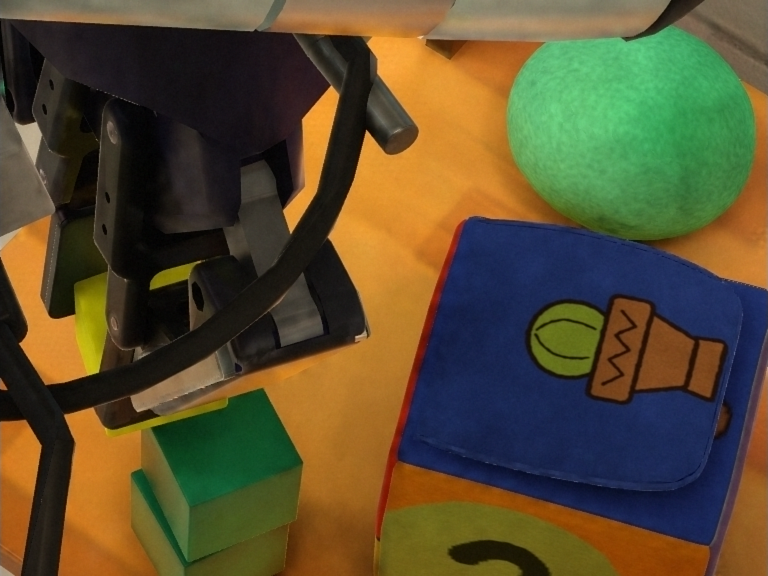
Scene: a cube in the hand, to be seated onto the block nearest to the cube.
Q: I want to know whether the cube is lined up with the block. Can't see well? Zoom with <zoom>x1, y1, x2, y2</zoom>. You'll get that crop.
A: <zoom>0, 106, 470, 576</zoom>
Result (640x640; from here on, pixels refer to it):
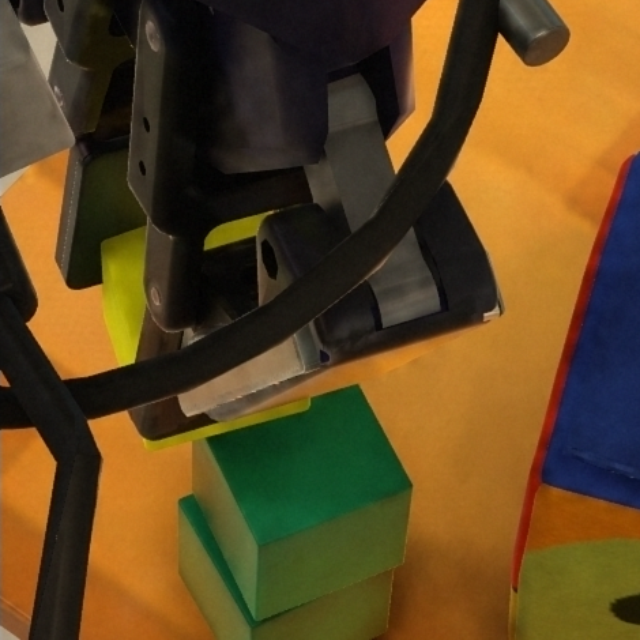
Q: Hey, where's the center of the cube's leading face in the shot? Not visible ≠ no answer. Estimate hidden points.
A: (206, 362)
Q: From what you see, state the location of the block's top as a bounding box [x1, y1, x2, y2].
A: [190, 350, 415, 547]
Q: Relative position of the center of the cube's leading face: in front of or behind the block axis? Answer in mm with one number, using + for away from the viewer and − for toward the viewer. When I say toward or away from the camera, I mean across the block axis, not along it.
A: 11.7
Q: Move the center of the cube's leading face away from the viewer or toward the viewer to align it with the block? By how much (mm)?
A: toward, 11.7 mm
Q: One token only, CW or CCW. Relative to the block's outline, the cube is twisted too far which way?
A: CW
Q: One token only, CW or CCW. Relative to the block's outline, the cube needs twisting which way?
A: CCW
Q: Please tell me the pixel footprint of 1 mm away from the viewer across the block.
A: 5.1
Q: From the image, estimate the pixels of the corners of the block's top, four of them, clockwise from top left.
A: (190, 408), (344, 350), (415, 486), (258, 547)
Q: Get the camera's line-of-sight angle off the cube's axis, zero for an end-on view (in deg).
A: 31°
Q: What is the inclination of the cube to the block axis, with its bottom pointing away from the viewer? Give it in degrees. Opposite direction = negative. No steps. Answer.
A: -1
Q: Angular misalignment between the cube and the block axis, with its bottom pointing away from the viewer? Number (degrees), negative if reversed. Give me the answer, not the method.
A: -1
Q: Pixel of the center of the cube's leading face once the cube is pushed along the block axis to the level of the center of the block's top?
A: (206, 386)
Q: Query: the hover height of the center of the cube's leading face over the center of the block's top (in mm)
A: 8.0 mm
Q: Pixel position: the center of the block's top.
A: (302, 447)
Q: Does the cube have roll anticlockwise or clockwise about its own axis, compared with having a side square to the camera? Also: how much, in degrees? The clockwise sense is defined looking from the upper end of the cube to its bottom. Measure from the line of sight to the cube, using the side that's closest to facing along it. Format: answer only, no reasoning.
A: anticlockwise, 15°
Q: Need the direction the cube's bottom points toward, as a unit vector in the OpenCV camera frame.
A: [-0.07, 0.54, 0.84]
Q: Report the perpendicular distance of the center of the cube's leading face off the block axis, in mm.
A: 20.6 mm
